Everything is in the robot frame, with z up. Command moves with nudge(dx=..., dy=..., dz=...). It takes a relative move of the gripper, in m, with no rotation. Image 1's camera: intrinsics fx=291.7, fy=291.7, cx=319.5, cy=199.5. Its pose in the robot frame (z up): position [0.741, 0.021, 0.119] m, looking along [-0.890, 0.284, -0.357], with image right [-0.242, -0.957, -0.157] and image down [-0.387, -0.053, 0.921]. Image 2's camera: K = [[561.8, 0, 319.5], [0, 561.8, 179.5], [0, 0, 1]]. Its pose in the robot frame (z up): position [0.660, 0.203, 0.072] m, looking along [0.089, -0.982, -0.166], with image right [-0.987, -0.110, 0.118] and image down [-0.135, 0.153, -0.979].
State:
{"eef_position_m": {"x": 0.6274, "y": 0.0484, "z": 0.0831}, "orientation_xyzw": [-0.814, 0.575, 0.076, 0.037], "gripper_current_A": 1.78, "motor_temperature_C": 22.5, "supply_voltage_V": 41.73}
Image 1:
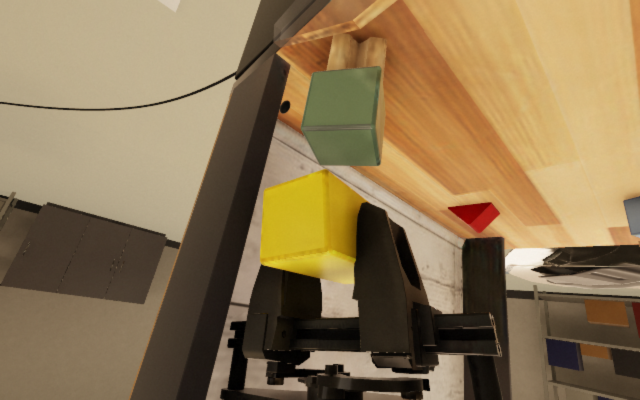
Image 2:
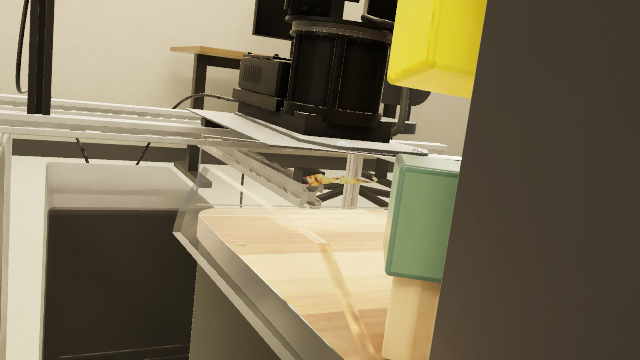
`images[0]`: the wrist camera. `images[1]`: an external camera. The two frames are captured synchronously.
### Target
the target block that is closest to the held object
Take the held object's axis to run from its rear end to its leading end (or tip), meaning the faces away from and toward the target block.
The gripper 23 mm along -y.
nudge(dx=0.0000, dy=-0.0230, dz=0.0000)

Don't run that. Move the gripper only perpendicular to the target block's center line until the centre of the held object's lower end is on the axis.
nudge(dx=0.0120, dy=-0.0024, dz=0.0000)
